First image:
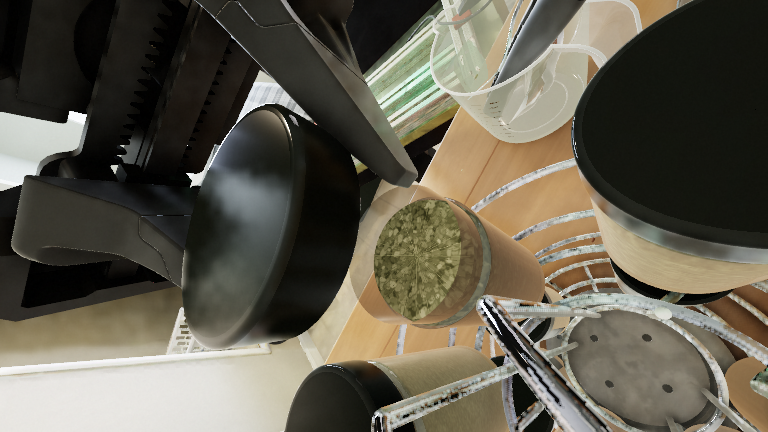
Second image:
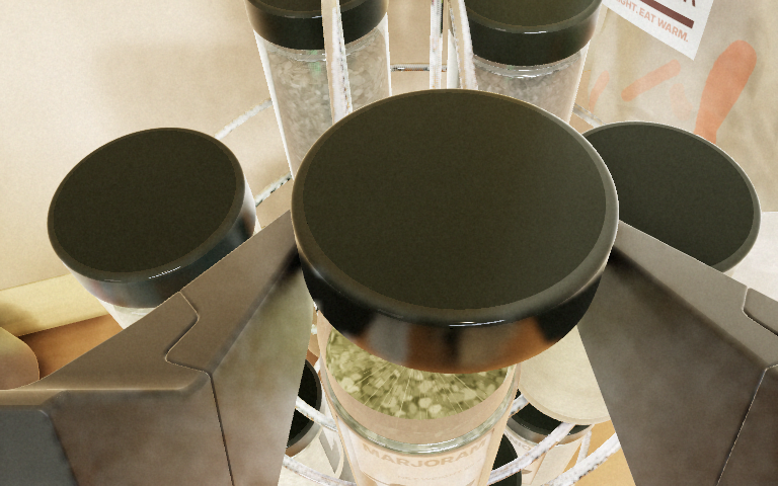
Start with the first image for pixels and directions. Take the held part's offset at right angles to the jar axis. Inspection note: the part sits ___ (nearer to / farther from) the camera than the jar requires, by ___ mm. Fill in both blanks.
Farther from, 5.2 mm
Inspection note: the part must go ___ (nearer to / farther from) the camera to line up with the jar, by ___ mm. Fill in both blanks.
Nearer to, 5.2 mm
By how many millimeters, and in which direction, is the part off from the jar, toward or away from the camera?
5.2 mm away from the camera
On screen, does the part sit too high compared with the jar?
No
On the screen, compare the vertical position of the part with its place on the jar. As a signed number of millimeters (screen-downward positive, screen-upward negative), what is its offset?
+2.2 mm
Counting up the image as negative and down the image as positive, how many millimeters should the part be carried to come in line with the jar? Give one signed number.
-2.2 mm
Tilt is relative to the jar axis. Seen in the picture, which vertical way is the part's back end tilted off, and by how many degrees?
Down, 3°
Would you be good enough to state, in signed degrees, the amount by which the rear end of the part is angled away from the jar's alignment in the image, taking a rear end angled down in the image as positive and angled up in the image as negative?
+3°
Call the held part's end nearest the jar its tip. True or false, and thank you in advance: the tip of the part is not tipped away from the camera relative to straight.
False
